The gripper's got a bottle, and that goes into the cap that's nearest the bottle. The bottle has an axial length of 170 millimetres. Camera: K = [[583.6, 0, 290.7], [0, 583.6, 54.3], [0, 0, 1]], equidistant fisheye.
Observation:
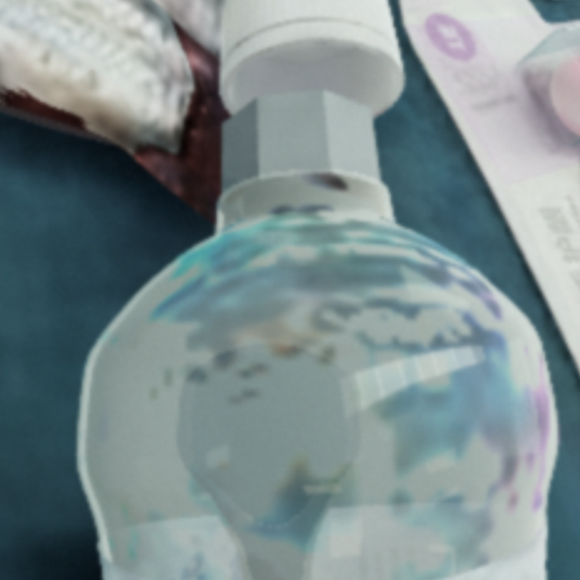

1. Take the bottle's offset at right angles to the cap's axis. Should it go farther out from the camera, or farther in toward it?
Farther in toward the camera, 1.5 mm.

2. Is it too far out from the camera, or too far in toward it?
Too far out from the camera, 1.5 mm.

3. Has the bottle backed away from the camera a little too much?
Yes

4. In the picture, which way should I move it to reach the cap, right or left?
right

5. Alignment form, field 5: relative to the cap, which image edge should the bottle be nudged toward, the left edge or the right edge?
Right edge
